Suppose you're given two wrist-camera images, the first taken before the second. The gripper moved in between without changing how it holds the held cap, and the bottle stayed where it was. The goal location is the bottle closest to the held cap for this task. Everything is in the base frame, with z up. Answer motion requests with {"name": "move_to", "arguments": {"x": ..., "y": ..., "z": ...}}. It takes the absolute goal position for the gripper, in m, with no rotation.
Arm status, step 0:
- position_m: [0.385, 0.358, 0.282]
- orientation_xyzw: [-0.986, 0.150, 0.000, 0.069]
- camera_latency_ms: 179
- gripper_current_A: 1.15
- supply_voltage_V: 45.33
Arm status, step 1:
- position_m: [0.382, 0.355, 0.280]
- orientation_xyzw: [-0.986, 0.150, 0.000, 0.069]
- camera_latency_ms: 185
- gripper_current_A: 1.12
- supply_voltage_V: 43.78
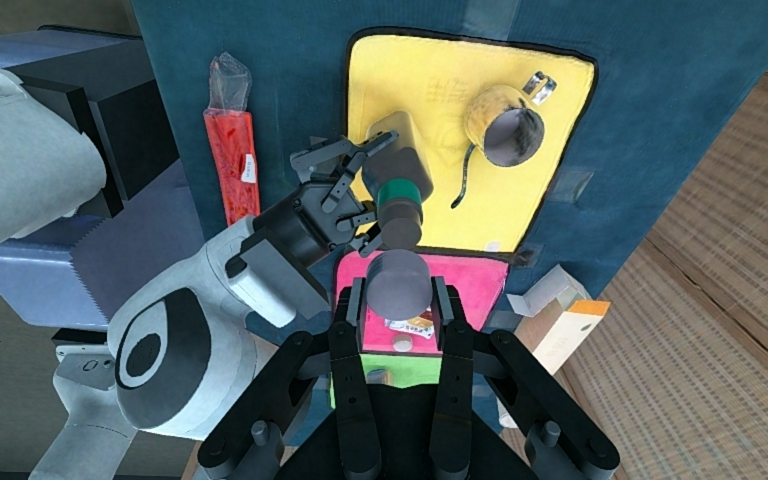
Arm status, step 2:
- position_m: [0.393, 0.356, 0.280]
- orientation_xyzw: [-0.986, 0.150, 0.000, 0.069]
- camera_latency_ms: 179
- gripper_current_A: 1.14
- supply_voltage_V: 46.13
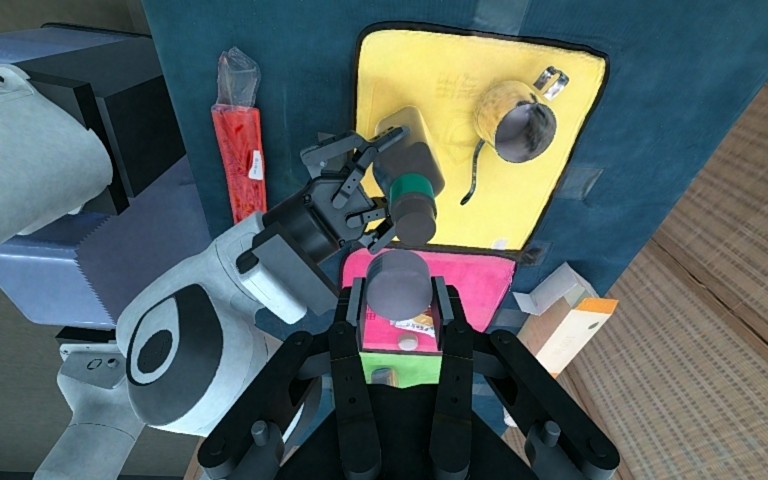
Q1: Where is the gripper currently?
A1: [0.393, 0.356, 0.280]
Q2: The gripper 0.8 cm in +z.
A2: {"name": "move_to", "arguments": {"x": 0.393, "y": 0.356, "z": 0.288}}
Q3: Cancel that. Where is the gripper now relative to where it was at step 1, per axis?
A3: [0.011, 0.001, 0.000]
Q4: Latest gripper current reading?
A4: 1.14 A
